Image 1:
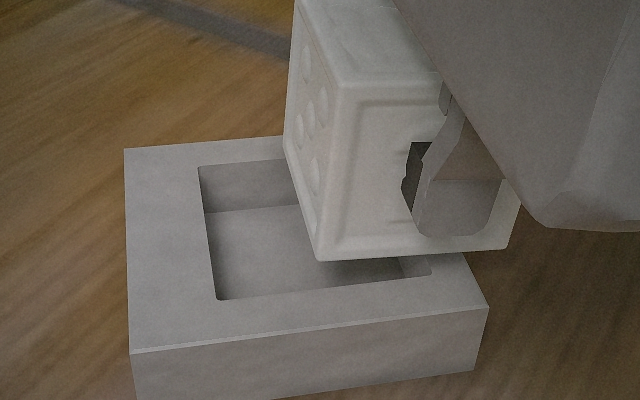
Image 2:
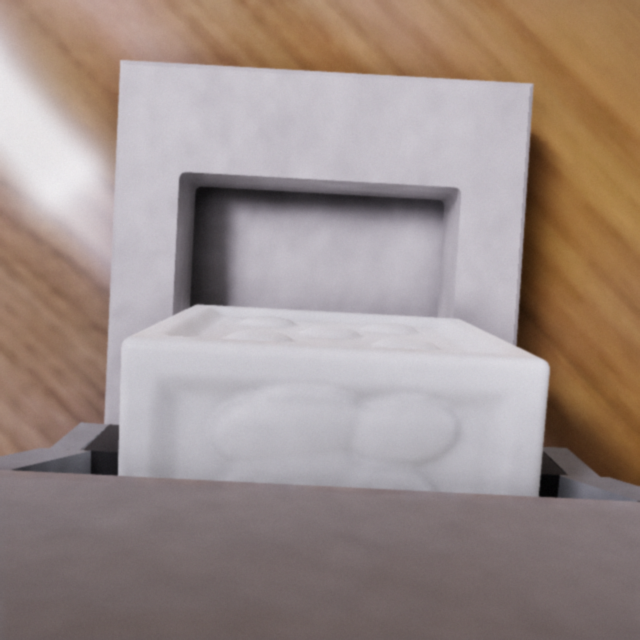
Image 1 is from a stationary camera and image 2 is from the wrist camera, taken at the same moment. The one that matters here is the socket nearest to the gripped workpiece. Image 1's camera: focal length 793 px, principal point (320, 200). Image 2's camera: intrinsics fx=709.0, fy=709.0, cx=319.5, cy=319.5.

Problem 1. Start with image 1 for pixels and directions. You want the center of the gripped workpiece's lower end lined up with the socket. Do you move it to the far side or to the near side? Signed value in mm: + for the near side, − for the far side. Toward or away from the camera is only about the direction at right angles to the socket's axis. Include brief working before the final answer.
Leading end at (387, 195), socket at (306, 216)
Gap along the axis ≈ 2.4 mm
Pushed straight in, it lands at (386, 201)
Its miss has a component of 21.4 px to the far side
Scale that way ≈ 2.21 px/mm
Offset = 21.4 / 2.21 = 9.7 mm
=> 9.7
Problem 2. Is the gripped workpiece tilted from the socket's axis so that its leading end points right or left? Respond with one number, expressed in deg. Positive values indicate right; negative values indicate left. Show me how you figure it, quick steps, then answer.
Leading end at (387, 195)
30 mm back along its center line: (404, 107)
If it were straight, that would be at (397, 108)
The difference has a component of 6.4 px right
At about 3.74 px/mm, that's 6.4 / 3.74 = 1.7 mm
Its back end leans asin(1.7 / 30) = 3° that way, so its leading end points left
=> -3
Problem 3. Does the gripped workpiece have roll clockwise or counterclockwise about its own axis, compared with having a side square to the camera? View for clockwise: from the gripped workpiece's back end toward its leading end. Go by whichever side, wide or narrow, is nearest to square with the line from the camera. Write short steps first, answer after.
Across its leading end, its midline runs from (297, 200) to (473, 191)
Square to the camera, that would run from (297, 178) to (479, 212)
So it's rolled about 22° counterclockwise
=> Counterclockwise
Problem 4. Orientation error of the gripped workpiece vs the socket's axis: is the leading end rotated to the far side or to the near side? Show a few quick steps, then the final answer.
If it were straight, the gripped workpiece would be seen about 51° from end-on
It's seen about 53° from end-on
Its back end leans 53 - 51 = 2° to the far side, so its leading end points to the near side
=> Near side
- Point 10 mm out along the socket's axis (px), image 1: (307, 189)
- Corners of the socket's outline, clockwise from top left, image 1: (197, 166), (377, 149), (433, 275), (216, 301)
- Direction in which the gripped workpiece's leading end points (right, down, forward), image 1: [-0.10, 0.78, 0.61]
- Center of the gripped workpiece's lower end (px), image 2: (320, 443)
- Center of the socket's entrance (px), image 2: (312, 321)
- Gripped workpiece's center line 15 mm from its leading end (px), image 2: (321, 466)
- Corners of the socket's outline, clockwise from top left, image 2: (179, 171), (461, 187), (444, 467), (165, 452)
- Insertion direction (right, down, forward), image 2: [0.00, -0.04, 1.00]
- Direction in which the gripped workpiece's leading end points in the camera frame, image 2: [-0.01, -0.10, 0.99]
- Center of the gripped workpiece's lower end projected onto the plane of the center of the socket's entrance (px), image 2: (320, 441)
